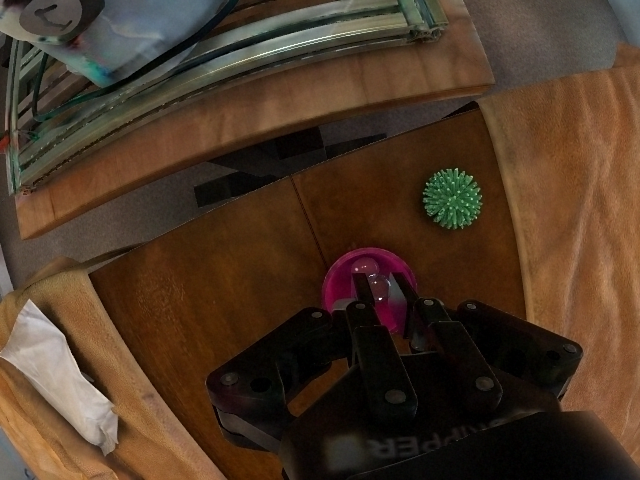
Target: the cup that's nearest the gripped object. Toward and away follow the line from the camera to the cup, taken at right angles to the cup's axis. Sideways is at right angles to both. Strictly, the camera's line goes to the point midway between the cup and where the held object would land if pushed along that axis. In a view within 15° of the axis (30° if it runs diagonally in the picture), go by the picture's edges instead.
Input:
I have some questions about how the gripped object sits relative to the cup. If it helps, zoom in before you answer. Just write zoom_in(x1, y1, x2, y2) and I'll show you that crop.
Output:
zoom_in(310, 190, 510, 390)
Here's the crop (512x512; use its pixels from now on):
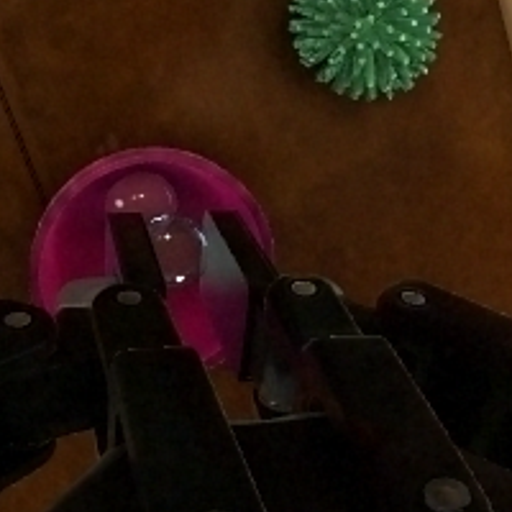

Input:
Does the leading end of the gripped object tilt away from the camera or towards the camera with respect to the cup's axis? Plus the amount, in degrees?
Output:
Towards, 12 degrees

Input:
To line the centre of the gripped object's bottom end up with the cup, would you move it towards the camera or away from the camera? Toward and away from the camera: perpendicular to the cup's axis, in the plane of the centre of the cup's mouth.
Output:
Away

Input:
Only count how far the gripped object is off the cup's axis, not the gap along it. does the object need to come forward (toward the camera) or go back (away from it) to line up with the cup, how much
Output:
back, 8.0 mm
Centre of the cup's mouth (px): (154, 275)
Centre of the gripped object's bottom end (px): (168, 245)
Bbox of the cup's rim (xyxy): [39, 162, 266, 378]
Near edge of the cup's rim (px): (110, 171)
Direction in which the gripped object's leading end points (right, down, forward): [-0.01, -0.34, 0.94]
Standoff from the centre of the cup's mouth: 7.5 mm
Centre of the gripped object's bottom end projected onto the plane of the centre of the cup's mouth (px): (163, 236)
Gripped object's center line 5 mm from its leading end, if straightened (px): (171, 252)
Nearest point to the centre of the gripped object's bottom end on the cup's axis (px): (158, 285)
